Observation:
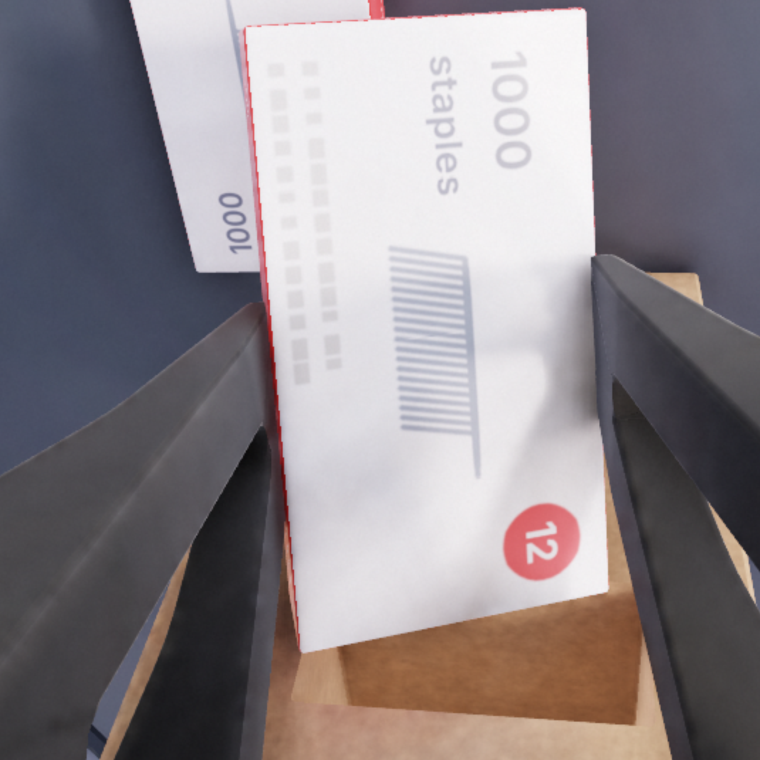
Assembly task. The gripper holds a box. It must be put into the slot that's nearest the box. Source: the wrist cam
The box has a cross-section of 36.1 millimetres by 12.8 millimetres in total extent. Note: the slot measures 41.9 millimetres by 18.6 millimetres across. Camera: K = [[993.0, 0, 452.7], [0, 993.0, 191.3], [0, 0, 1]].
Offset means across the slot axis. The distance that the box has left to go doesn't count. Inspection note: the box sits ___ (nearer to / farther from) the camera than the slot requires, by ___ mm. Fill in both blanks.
Farther from, 1.2 mm

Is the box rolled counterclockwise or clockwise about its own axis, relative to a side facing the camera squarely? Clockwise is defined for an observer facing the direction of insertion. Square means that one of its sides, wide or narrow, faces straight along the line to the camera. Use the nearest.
Counterclockwise

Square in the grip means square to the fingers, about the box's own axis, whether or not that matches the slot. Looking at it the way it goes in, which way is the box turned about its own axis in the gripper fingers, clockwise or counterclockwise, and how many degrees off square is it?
13° counterclockwise

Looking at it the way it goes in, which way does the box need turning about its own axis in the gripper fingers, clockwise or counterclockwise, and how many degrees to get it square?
13° clockwise

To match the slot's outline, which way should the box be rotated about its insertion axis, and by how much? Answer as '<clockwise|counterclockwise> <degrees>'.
clockwise 21

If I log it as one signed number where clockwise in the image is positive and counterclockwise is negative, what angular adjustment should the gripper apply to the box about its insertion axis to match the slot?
21°

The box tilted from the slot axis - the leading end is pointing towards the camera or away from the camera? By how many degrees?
Towards, 23 degrees

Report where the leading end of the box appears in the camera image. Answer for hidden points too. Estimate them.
(447,594)

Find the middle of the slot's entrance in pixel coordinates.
(475,639)

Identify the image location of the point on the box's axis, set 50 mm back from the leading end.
(419,177)

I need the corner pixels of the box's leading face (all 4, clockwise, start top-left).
(289,595), (570,542), (610,593), (299,656)

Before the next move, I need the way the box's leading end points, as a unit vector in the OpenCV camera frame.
[0.06, 0.99, 0.15]

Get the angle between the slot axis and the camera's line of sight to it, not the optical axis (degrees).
34 degrees

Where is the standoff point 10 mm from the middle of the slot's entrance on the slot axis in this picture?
(472,587)

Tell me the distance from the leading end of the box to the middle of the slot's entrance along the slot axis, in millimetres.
7.5 mm

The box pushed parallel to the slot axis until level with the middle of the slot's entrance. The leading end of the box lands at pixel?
(450,633)
